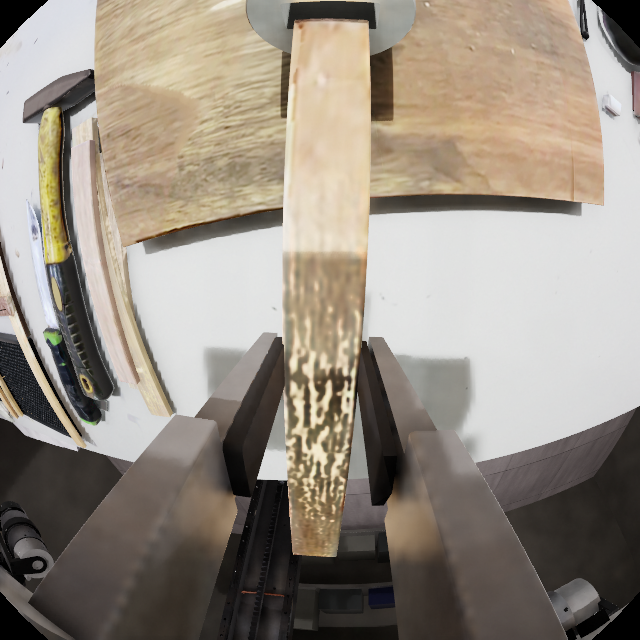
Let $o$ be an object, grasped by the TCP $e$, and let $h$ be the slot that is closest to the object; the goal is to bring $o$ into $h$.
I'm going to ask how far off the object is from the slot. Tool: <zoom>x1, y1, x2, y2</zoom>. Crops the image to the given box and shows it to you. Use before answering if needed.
<zoom>120, 0, 420, 300</zoom>
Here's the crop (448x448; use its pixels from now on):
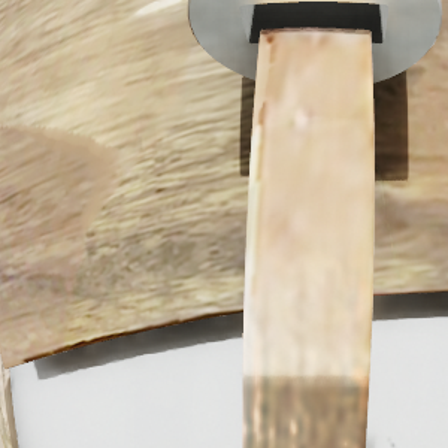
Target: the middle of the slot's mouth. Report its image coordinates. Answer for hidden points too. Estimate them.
(314, 21)
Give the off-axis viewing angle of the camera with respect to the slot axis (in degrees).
39.7°
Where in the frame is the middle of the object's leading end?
(315, 35)
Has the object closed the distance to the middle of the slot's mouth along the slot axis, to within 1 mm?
Yes
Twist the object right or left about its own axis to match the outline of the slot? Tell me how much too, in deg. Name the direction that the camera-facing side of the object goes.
Left, 0.8°
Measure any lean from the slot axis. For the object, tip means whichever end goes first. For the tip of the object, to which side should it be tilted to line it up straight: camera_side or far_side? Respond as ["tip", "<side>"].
["tip", "far_side"]
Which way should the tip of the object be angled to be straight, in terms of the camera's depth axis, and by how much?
Away from the camera, 5.8°
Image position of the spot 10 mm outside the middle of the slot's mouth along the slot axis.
(313, 53)
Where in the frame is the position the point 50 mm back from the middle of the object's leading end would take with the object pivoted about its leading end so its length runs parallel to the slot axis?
(309, 253)
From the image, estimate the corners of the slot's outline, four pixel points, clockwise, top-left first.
(238, 5), (389, 4), (383, 43), (248, 43)
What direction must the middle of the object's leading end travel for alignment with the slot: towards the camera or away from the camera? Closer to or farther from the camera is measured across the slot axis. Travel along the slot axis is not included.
Towards
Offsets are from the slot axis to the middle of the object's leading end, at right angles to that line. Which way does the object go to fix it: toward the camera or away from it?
Toward the camera, 4 mm.
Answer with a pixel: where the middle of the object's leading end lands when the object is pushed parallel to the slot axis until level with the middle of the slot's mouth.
(315, 34)
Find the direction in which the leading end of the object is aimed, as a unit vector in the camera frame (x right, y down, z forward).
[0.03, -0.96, -0.28]
